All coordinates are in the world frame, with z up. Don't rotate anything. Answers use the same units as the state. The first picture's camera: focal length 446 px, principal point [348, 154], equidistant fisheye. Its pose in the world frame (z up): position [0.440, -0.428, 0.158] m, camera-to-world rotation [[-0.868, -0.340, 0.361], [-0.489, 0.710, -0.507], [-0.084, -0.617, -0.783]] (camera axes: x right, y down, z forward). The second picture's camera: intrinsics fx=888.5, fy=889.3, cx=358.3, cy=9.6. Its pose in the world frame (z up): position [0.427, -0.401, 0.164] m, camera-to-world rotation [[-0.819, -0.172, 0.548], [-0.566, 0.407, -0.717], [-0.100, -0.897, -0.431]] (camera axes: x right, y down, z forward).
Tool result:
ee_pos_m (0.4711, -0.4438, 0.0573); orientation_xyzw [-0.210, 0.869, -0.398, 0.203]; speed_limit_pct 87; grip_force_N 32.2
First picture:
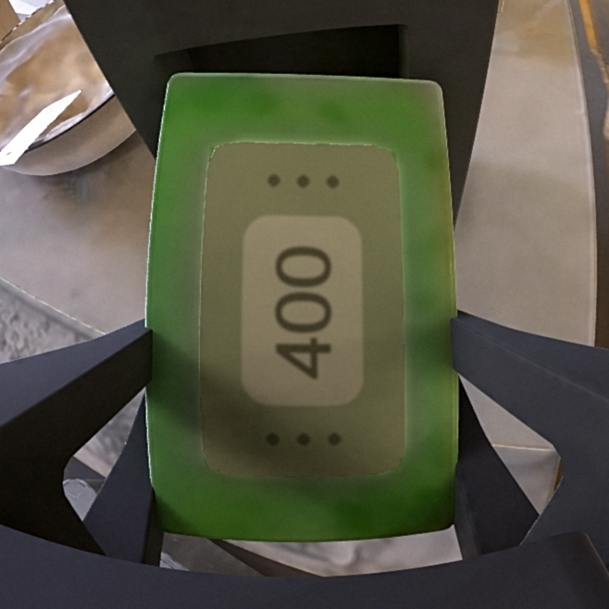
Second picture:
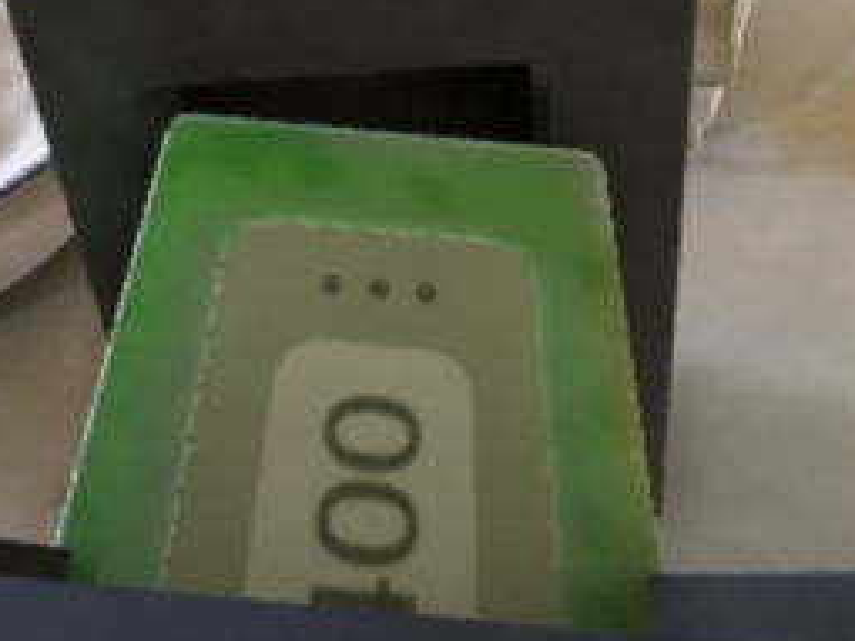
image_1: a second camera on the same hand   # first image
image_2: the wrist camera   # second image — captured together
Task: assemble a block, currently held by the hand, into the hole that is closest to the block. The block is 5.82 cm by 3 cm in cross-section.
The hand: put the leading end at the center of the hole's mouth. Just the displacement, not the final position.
(0.0066, -0.0018, 0.0007)
